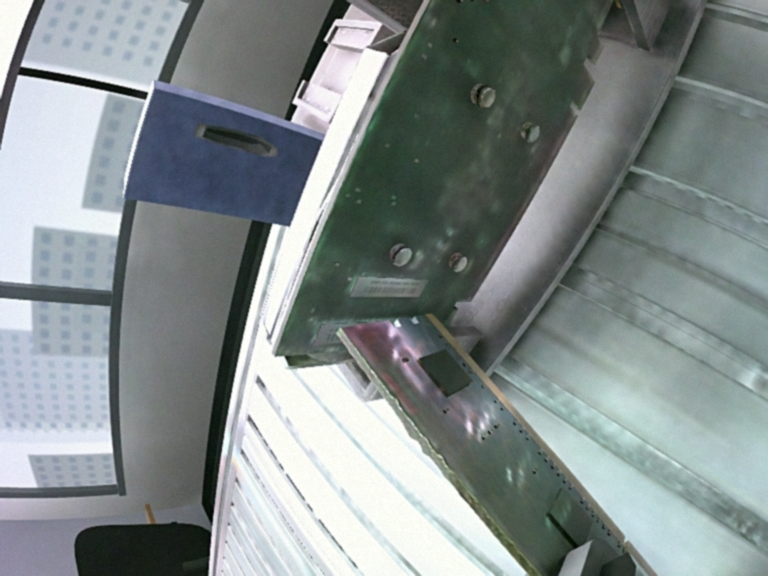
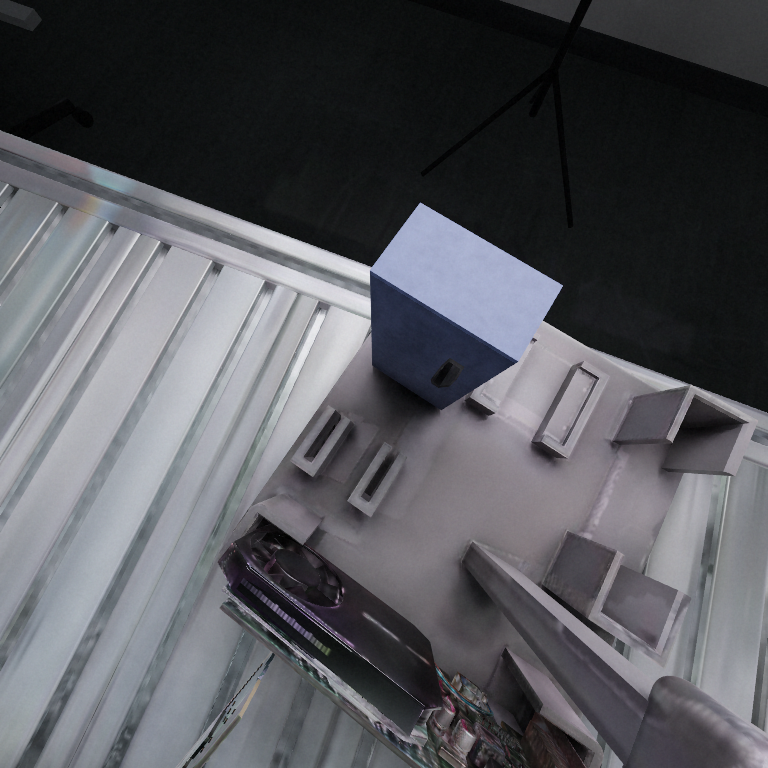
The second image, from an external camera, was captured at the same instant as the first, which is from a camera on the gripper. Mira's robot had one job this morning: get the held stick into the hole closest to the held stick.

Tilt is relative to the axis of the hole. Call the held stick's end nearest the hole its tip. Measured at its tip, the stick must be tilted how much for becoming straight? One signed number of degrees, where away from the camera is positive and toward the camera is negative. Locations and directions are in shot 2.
+9°
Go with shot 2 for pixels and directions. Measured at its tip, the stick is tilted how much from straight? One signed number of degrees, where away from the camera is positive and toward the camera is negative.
-9°
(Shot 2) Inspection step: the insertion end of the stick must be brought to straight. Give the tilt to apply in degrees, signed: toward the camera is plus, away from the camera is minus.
-9°
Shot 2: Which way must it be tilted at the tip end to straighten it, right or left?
left
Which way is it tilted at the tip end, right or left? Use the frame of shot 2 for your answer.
right
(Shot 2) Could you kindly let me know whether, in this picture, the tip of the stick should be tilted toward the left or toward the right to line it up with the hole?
The tip should be tilted toward the left.
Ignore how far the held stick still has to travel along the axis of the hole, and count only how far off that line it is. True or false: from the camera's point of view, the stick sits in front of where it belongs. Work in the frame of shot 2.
True
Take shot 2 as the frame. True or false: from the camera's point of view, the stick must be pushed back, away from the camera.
True
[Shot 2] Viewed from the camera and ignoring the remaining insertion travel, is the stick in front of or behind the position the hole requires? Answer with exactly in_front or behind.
in_front
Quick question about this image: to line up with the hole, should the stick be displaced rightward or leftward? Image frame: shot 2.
It should be displaced leftward.
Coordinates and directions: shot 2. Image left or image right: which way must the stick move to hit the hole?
Image left
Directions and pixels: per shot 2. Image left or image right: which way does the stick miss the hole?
Image right
